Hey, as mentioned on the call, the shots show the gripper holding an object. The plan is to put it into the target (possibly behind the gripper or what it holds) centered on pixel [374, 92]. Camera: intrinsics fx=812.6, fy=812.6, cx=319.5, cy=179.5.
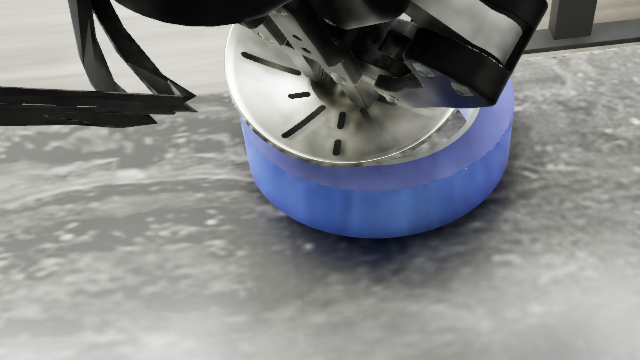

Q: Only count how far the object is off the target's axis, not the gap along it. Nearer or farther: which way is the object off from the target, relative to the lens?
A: Nearer
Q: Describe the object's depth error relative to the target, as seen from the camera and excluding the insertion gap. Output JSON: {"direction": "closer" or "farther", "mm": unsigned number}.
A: {"direction": "closer", "mm": 11.9}
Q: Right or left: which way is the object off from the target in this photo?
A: It's off to the left.
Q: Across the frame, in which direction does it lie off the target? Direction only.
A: left
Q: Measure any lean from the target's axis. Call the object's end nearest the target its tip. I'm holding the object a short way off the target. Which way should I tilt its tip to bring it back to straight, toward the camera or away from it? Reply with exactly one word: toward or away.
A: toward
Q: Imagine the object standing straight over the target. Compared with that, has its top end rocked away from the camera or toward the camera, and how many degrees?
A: Toward the camera, 21.4 degrees.
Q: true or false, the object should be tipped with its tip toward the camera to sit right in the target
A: true
